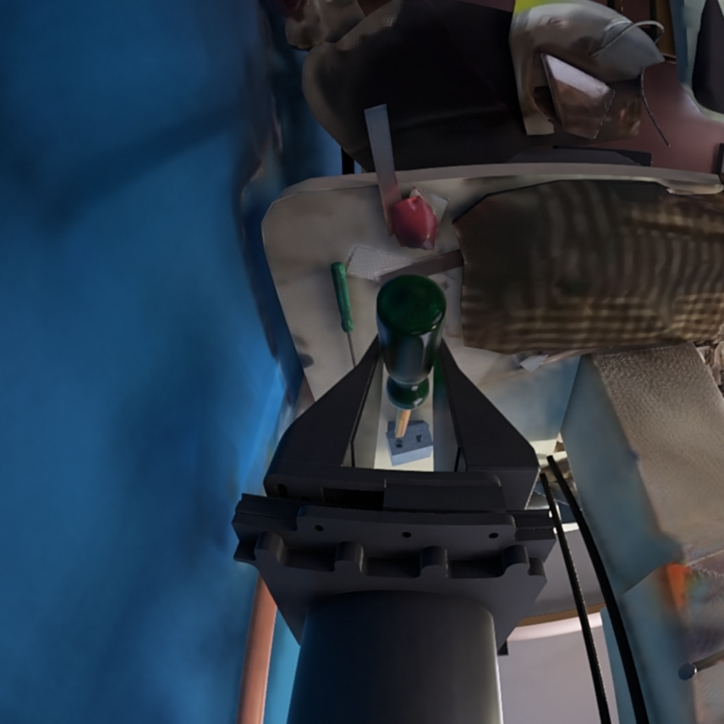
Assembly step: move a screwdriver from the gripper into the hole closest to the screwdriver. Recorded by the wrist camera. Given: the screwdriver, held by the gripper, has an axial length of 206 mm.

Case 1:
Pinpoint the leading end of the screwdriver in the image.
(399, 436)
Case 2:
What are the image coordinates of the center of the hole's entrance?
(398, 443)
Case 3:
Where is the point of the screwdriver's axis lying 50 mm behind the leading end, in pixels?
(399, 421)
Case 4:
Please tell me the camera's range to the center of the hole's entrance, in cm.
31.1 cm
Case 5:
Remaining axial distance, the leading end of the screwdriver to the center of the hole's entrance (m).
Can't tell exactly at this size: about 0.000 to 0.027 m. A closer look would help.
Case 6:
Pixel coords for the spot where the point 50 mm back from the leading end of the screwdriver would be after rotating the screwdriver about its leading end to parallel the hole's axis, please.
(399, 414)
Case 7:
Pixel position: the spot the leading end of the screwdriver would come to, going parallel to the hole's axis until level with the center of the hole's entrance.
(398, 436)
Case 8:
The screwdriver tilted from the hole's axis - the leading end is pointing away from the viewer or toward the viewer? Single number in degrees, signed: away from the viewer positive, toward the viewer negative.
5
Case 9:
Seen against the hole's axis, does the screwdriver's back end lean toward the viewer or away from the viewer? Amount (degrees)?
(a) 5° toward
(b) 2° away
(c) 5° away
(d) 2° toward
a
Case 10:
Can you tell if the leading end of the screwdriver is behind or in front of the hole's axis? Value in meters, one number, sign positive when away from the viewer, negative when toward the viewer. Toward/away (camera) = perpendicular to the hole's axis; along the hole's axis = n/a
0.006
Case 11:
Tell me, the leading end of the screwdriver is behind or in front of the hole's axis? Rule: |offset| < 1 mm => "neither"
Behind
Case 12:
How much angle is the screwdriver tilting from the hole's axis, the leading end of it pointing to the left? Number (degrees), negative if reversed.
0
